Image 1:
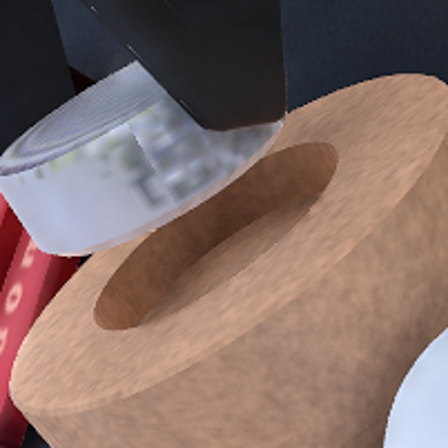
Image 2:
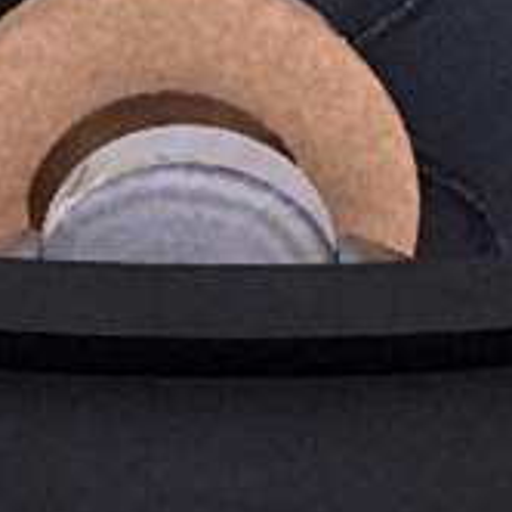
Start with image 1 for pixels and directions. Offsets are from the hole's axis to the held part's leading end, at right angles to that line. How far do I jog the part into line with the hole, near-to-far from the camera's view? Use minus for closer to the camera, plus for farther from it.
-2 mm
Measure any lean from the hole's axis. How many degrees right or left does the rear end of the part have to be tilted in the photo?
7° left.
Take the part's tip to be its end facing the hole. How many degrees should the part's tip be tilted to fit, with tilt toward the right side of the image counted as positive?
7°
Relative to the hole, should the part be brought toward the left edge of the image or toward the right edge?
It should be brought toward the right edge.
